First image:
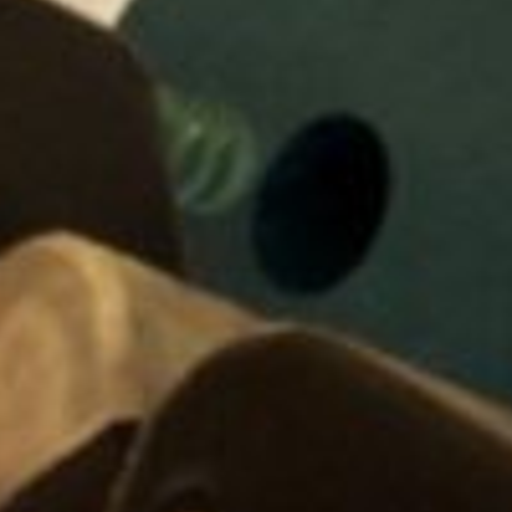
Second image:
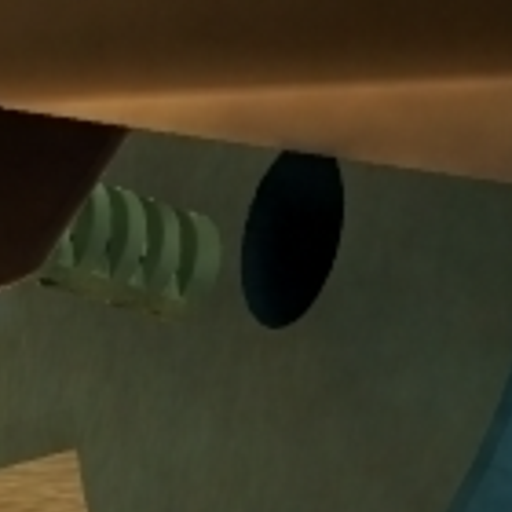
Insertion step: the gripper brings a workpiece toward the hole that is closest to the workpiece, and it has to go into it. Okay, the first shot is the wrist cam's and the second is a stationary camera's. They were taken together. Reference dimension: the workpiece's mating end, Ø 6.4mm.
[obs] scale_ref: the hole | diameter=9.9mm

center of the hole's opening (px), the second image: (291,233)
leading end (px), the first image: (216,159)

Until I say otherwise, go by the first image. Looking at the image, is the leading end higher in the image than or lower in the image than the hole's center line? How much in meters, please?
0.000 m
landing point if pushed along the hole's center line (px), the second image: (272,287)

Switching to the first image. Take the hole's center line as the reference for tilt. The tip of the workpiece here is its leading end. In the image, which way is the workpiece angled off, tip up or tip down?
Tip up
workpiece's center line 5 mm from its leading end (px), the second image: (109,245)
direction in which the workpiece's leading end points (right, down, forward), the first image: [0.79, 0.20, 0.58]
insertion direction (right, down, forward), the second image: [0.90, 0.14, 0.41]
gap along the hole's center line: 0.005 m
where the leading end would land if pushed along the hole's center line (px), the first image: (285,187)
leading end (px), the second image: (188,269)
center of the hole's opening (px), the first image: (319,204)

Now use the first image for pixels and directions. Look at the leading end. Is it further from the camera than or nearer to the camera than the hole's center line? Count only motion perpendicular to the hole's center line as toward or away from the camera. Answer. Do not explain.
further

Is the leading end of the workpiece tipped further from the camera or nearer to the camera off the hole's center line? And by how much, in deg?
further, 5°
